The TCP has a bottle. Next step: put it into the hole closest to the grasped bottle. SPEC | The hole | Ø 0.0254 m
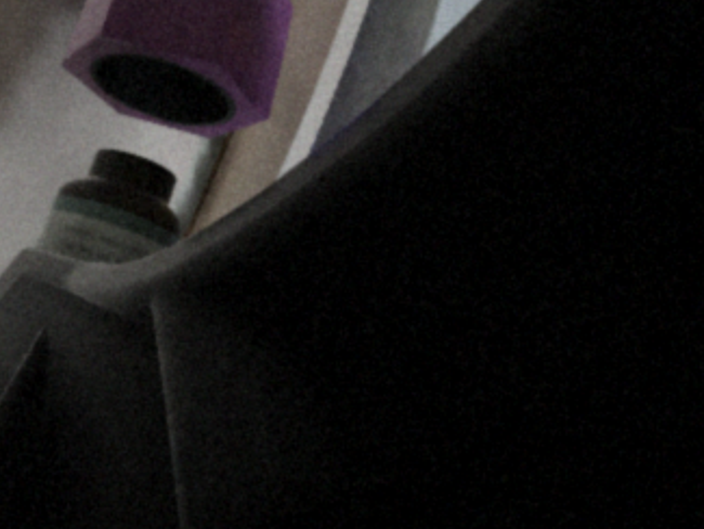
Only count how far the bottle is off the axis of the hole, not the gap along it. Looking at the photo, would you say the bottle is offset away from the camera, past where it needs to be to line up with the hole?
Yes

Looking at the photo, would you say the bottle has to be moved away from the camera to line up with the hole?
No

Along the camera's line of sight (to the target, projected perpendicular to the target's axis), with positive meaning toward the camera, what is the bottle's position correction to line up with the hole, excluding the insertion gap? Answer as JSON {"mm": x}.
{"mm": 5.8}
